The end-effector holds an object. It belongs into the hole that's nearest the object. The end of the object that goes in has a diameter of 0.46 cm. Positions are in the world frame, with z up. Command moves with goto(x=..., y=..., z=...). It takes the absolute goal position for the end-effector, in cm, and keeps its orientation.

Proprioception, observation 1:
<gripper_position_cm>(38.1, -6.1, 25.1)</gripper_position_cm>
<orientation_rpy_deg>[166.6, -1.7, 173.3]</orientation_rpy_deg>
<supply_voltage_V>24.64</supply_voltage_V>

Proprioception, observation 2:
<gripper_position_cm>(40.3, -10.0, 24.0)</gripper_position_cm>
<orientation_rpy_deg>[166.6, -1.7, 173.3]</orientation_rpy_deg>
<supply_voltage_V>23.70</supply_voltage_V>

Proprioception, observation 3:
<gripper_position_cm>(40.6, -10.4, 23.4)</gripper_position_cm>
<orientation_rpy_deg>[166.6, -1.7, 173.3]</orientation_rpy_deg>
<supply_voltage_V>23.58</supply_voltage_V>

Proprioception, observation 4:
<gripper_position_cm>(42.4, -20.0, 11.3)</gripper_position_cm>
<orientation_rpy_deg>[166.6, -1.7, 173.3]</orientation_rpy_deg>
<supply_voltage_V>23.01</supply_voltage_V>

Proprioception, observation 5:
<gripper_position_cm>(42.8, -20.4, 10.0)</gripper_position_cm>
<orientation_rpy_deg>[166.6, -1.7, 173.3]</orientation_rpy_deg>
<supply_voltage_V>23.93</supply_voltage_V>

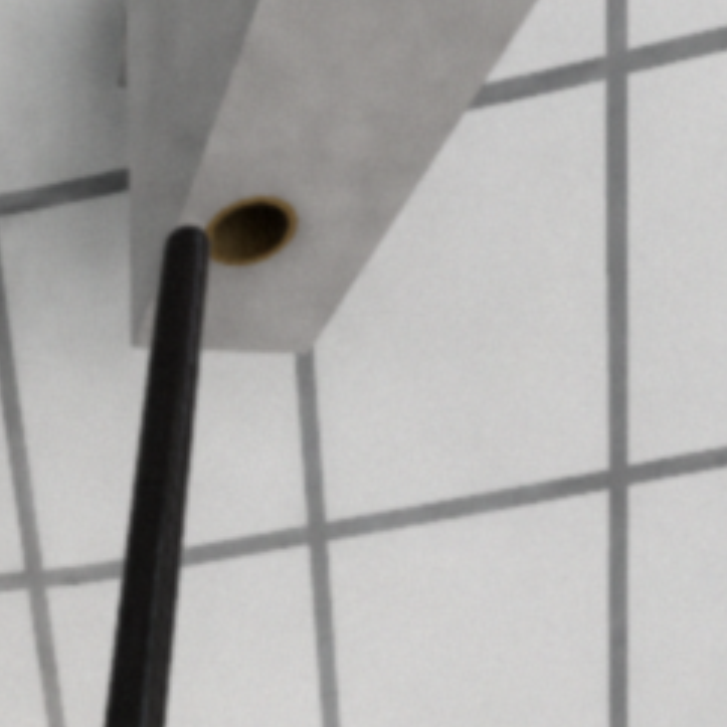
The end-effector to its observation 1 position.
goto(x=38.1, y=-6.1, z=25.1)

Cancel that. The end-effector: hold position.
goto(x=42.8, y=-20.4, z=10.0)
